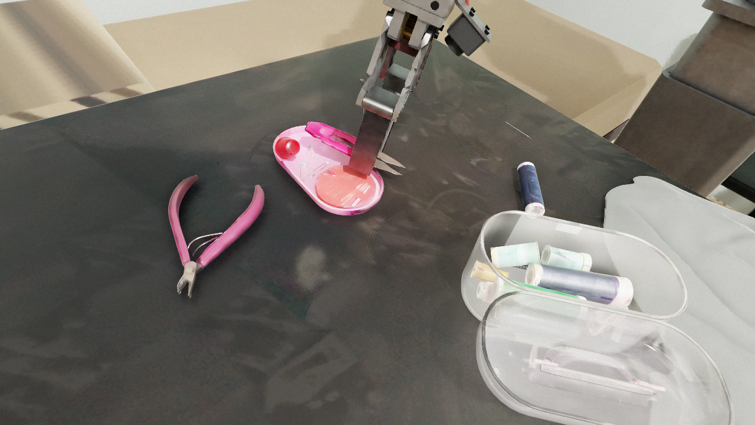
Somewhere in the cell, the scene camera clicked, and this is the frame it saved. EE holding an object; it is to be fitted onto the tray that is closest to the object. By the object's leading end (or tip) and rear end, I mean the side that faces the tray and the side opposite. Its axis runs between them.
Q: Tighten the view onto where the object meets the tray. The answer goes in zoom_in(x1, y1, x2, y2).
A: zoom_in(250, 40, 510, 300)
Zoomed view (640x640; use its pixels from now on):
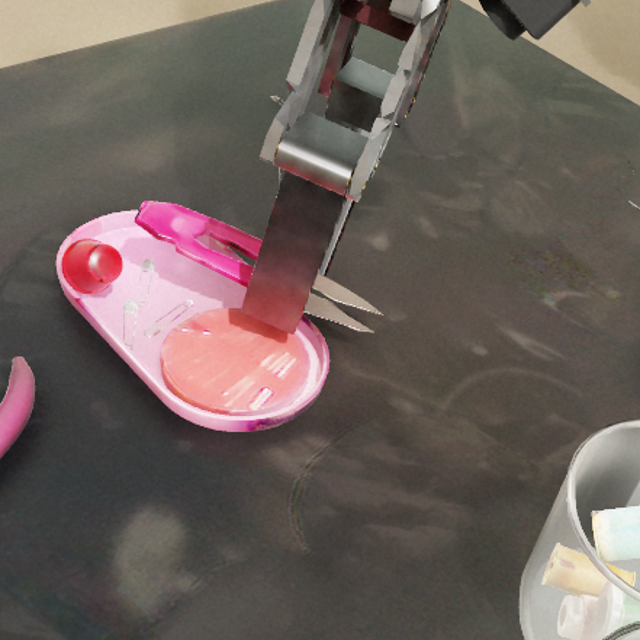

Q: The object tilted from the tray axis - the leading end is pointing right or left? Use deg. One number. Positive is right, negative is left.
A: -11

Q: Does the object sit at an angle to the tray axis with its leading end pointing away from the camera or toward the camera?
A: away

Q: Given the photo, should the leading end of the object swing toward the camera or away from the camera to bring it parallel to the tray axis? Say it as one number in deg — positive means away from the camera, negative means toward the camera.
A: -7

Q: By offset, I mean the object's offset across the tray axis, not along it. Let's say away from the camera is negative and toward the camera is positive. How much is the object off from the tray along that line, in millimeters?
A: -9.0 mm

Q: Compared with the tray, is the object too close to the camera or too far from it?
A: Too far
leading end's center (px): (258, 268)
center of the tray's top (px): (189, 304)
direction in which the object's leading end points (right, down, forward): [-0.30, 0.56, 0.77]
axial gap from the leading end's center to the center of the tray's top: 11.8 mm
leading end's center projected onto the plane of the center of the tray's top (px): (256, 293)
